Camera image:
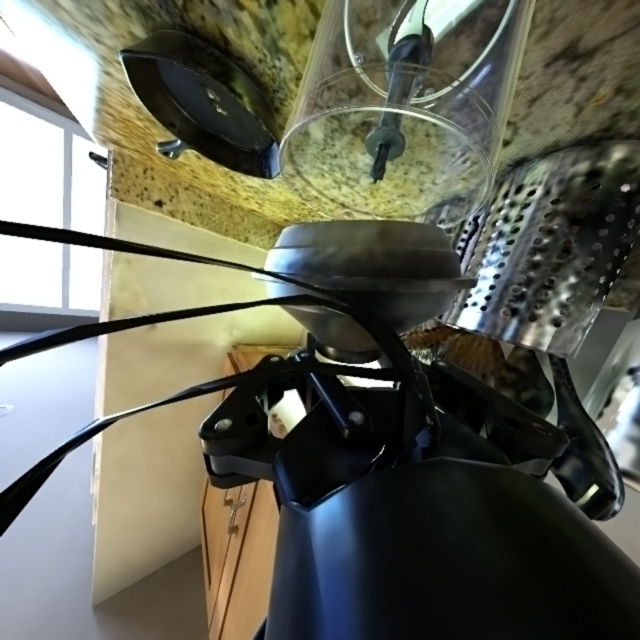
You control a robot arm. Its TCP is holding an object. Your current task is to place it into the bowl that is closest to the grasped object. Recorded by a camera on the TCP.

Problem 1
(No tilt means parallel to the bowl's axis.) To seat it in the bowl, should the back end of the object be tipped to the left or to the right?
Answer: left

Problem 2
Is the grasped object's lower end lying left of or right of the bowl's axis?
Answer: Left

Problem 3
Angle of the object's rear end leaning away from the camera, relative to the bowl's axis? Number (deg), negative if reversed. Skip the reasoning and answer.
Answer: 9.4

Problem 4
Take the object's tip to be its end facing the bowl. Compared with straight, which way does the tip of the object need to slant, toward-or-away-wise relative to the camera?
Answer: Away from the camera

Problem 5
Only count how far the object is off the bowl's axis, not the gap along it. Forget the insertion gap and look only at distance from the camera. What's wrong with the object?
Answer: Too close to the camera.

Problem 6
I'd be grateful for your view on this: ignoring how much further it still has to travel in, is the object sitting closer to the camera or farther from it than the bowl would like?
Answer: closer

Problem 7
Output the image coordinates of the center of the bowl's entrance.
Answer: (371, 197)

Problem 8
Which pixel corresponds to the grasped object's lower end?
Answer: (358, 234)

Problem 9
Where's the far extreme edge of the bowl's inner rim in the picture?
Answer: (362, 228)

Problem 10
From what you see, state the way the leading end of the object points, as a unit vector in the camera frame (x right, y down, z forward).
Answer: [0.03, -0.95, -0.31]

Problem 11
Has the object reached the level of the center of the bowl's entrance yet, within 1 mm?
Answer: No

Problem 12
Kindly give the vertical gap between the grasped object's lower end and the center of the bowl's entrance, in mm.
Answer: 30.4 mm

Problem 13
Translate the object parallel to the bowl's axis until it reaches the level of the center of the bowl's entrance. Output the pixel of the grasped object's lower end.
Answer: (371, 187)

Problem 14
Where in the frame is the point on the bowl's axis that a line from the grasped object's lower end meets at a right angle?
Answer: (359, 240)
